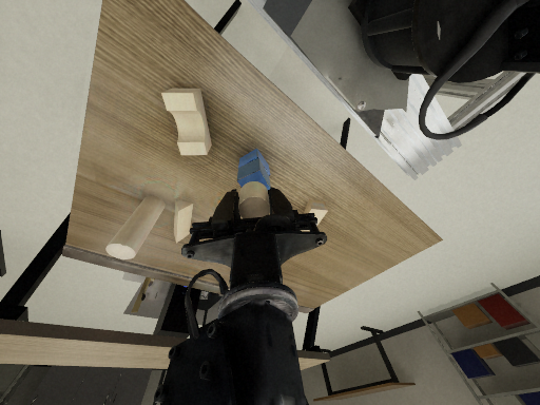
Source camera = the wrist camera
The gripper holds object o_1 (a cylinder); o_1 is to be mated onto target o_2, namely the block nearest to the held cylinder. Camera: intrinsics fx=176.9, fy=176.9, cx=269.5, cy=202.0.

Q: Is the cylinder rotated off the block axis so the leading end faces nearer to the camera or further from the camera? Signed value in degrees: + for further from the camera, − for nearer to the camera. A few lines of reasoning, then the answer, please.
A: If it were straight, the cylinder would be seen about 35° from end-on
It's seen about 30° from end-on
Its tail end leans 35 - 30 = 5° nearer to the camera, so its leading end points further from the camera
Answer: 5
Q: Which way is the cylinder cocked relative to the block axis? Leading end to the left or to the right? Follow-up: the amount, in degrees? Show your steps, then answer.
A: Leading end at [254, 193]
30 mm back along its center line: [254, 210]
If it were straight, that would be at [254, 212]
The difference has a component of 0.0 px to the left
At about 1.1 px/mm, that's 0.0 / 1.1 = 0.0 mm
Its tail end leans asin(0.0 / 30) = 0° that way
Answer: 0°
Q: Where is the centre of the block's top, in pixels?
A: [254, 185]
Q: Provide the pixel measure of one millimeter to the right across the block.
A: 0.9
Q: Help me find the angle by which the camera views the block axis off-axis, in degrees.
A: 33
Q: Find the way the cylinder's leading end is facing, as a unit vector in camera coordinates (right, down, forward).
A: [-0.09, -0.55, 0.83]
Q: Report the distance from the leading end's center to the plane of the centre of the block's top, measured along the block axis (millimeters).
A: 15.7
